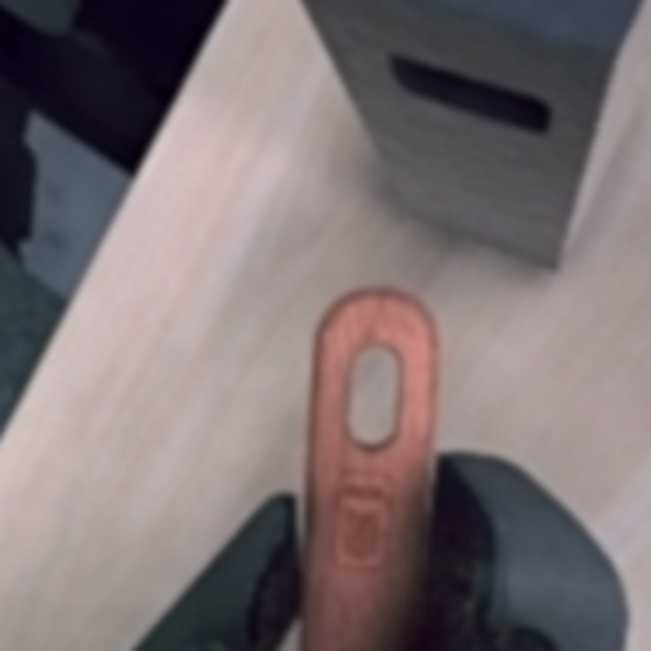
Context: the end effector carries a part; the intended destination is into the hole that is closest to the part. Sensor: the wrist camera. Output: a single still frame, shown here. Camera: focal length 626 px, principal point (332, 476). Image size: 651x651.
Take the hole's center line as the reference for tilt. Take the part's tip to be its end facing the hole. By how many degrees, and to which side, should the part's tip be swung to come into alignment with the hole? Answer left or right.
20 degrees, right
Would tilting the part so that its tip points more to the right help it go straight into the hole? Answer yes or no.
yes
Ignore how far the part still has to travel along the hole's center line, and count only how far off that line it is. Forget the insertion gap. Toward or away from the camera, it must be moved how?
Toward the camera
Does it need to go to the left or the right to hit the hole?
right
